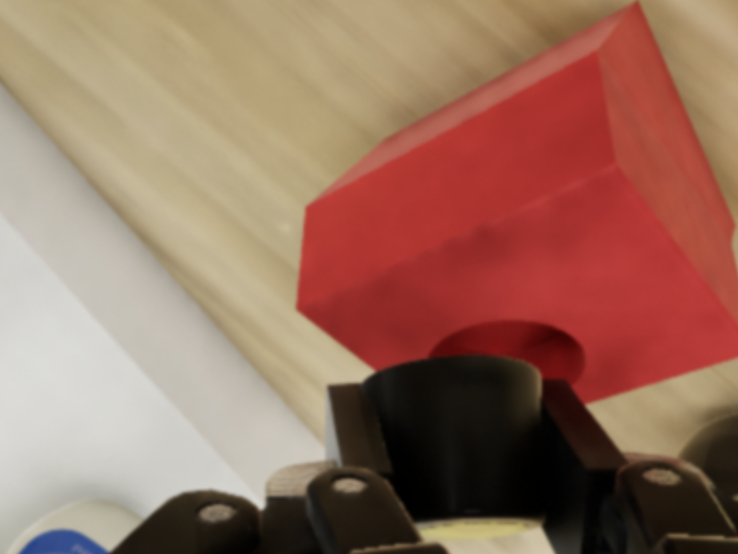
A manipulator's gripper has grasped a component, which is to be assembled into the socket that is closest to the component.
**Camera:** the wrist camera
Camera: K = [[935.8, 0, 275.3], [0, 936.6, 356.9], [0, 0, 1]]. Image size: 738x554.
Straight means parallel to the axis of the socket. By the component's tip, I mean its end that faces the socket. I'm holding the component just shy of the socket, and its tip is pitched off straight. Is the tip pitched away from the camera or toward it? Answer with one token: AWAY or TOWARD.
TOWARD
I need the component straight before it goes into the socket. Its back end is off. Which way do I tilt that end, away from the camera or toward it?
Toward the camera.
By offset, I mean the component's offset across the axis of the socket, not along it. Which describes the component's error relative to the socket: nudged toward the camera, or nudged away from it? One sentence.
It's nudged toward the camera.
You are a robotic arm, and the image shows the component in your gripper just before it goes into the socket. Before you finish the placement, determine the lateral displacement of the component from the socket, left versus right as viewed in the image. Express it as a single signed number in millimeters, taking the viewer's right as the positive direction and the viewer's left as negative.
-11.1 mm
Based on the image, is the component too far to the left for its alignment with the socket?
Yes
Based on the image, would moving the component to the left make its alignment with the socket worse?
Yes
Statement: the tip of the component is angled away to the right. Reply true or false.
false
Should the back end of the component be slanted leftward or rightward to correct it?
It should be slanted leftward.
